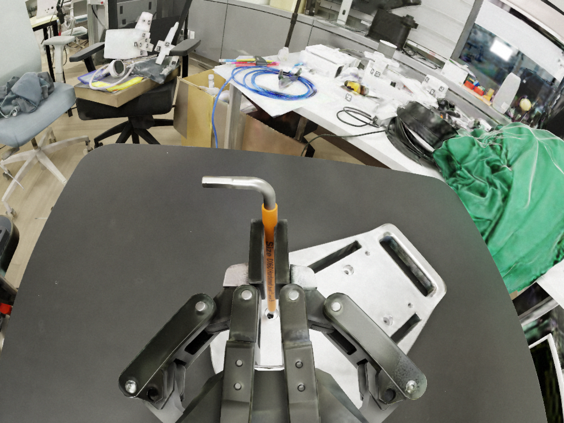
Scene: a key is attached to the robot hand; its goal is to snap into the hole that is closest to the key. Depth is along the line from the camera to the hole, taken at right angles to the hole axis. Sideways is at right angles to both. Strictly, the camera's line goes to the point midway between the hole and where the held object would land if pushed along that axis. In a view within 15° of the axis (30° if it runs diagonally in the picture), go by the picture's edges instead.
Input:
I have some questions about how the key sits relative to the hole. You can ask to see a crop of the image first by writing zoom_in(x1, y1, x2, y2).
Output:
zoom_in(230, 250, 330, 350)
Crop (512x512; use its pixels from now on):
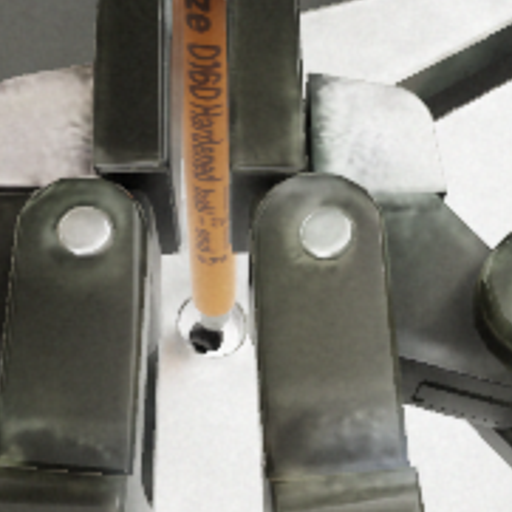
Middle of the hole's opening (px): (212, 323)
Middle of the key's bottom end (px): (214, 319)
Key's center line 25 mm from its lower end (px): (212, 265)
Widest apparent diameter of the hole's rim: 67 px
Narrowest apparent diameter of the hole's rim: 60 px
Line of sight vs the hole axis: 22°
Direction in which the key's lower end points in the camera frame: [-0.02, 0.67, 0.74]
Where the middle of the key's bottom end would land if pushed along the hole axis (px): (213, 322)
